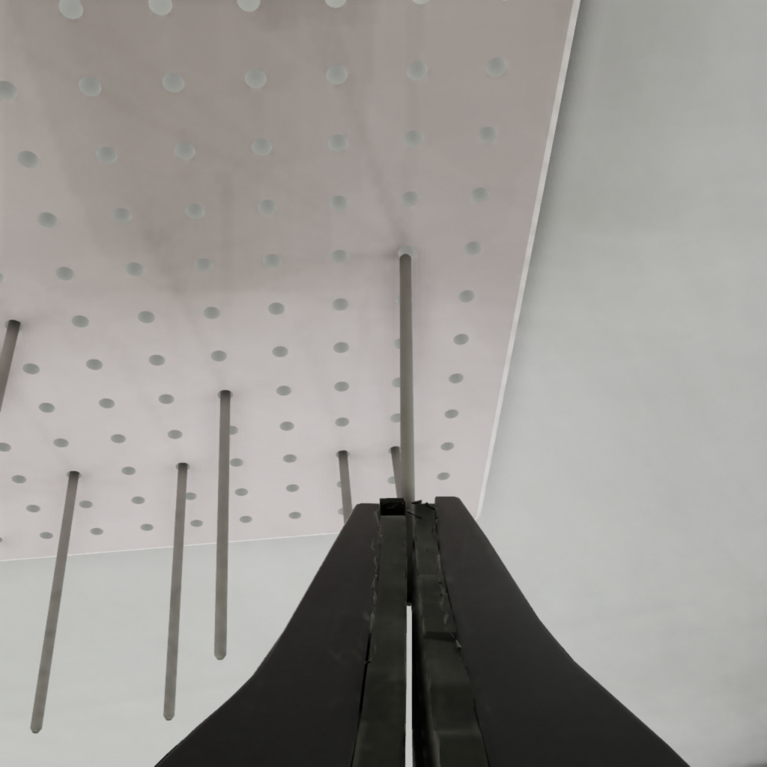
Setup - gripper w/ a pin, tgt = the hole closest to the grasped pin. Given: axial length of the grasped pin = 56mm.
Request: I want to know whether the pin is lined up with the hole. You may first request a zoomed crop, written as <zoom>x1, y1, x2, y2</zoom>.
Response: <zoom>270, 190, 490, 410</zoom>
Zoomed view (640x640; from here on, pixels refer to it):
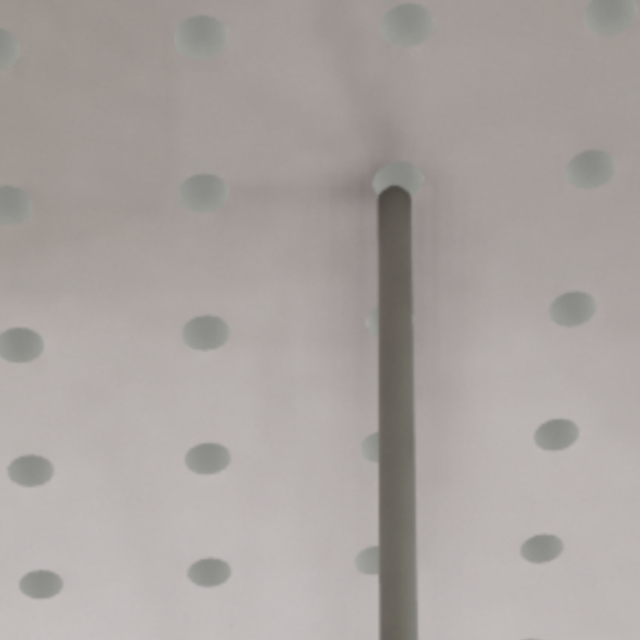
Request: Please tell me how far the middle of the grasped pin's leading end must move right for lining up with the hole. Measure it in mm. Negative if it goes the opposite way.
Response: 0.3
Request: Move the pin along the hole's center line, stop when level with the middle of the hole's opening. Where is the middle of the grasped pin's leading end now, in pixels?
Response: (392, 181)
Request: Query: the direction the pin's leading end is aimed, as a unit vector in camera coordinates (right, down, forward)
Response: [0.01, -0.77, 0.64]
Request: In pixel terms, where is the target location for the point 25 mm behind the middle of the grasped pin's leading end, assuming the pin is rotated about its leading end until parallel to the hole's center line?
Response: (458, 565)
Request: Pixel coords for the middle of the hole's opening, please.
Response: (397, 181)
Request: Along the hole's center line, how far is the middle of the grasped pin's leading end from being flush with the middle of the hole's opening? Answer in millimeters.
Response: 0.8 mm
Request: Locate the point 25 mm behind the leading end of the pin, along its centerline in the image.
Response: (398, 572)
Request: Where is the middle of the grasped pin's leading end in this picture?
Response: (394, 191)
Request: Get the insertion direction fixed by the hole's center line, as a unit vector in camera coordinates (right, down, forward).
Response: [-0.10, -0.75, 0.65]
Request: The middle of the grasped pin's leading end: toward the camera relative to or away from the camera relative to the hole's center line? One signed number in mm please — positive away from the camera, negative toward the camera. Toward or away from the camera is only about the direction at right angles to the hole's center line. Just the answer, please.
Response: -0.1
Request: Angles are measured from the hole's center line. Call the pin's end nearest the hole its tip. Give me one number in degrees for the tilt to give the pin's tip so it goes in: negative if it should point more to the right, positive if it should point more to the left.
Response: +6.2°
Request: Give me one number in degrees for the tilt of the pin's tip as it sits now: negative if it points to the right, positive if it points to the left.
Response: -6.2°
